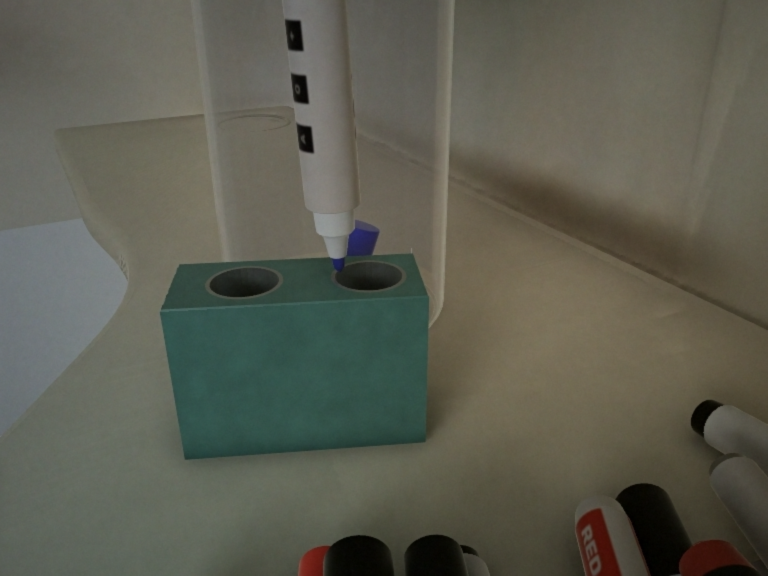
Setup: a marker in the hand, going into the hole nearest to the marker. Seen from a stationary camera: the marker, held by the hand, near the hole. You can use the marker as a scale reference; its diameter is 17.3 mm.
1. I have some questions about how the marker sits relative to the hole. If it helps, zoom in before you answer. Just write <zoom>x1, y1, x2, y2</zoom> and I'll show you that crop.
<zoom>210, 90, 460, 340</zoom>
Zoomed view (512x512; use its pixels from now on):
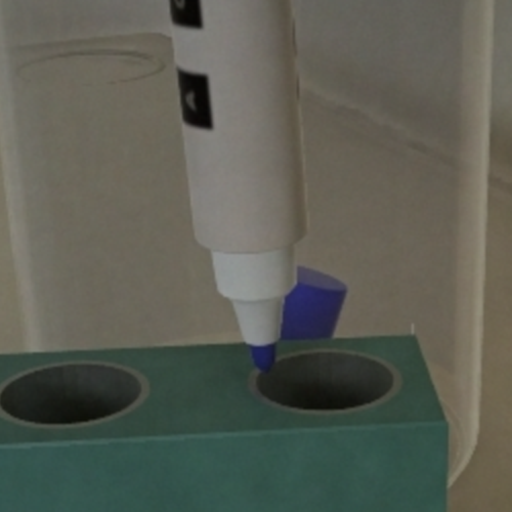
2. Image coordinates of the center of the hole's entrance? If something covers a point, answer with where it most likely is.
[324, 380]
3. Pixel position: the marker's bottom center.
[264, 371]
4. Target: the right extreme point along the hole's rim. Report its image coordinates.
[393, 378]
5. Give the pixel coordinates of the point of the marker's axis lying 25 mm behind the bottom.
[251, 223]
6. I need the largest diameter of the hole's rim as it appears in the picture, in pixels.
138
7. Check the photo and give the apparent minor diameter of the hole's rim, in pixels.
58
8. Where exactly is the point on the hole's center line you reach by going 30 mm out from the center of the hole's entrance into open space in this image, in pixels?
[321, 196]
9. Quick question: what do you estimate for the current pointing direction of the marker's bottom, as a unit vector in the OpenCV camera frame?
[0.05, 0.88, 0.47]
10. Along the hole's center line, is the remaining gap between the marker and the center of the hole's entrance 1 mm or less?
yes
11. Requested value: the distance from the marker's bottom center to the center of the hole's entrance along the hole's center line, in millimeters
0.4
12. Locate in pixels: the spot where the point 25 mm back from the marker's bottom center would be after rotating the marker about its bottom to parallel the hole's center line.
[259, 221]
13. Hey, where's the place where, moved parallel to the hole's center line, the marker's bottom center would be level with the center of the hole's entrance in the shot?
[265, 373]
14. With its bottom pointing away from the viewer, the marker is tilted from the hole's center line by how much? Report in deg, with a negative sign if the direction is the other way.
2
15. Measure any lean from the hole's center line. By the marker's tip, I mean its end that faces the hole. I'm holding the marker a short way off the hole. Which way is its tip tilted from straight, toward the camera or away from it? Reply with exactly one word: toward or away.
away
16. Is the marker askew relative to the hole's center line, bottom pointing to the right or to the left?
right
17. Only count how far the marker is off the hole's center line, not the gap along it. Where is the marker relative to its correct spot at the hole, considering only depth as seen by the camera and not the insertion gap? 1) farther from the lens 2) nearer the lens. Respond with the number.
1
